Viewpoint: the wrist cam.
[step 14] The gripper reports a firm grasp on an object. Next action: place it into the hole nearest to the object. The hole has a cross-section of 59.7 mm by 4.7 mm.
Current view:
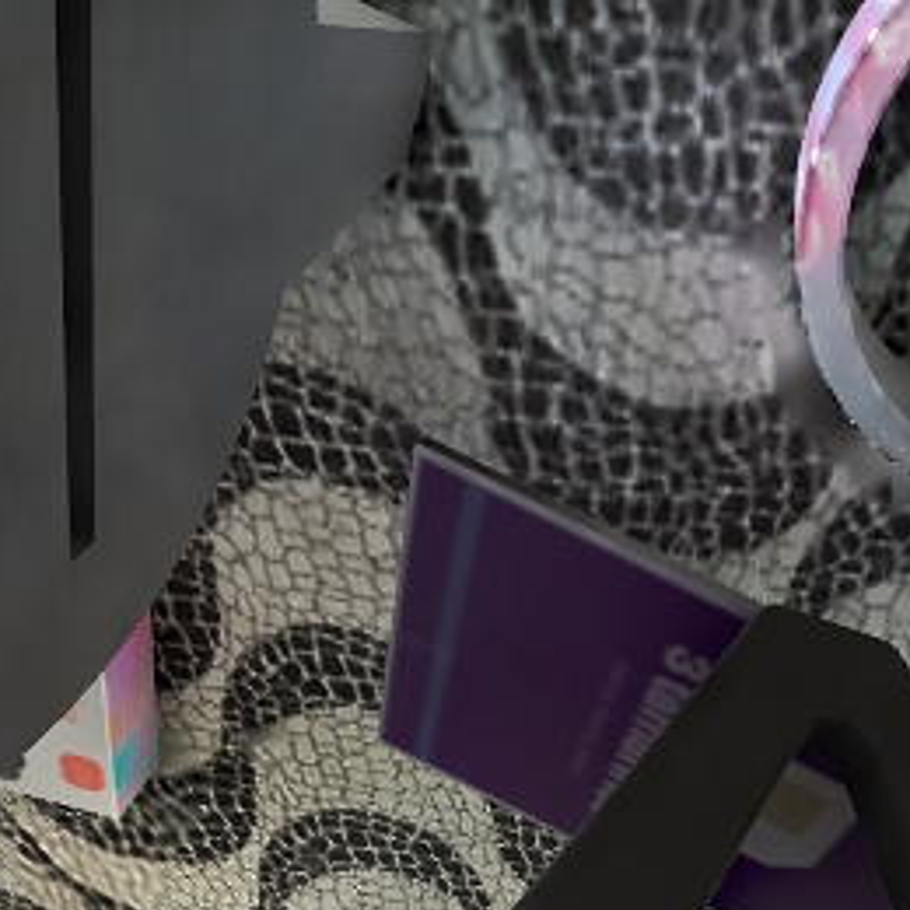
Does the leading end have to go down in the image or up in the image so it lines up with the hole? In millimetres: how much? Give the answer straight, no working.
19.3 mm up
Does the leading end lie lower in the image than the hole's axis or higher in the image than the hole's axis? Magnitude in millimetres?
19.3 mm lower
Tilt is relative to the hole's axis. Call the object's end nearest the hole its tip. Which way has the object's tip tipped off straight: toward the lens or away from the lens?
Away from the lens, by 10°.
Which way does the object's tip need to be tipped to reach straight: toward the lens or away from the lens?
Toward the lens, by 10°.
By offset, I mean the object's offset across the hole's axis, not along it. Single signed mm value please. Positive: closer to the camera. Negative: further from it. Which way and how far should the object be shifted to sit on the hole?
26.9
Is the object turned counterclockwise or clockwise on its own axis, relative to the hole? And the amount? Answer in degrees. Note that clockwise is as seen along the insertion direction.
10° counterclockwise
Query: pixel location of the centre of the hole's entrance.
(78, 300)
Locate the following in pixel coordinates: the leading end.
(396, 613)
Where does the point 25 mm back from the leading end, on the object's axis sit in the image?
(577, 705)
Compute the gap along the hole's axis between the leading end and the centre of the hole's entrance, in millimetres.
32.4
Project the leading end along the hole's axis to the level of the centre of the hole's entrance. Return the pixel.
(130, 519)
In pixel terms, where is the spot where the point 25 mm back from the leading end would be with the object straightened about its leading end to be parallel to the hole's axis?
(587, 681)
